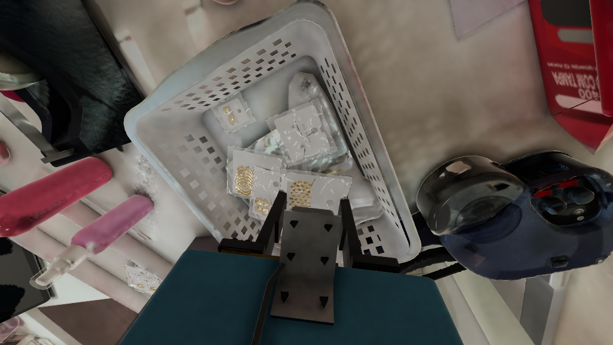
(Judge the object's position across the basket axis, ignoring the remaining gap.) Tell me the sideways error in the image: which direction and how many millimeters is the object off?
Right, 30 mm
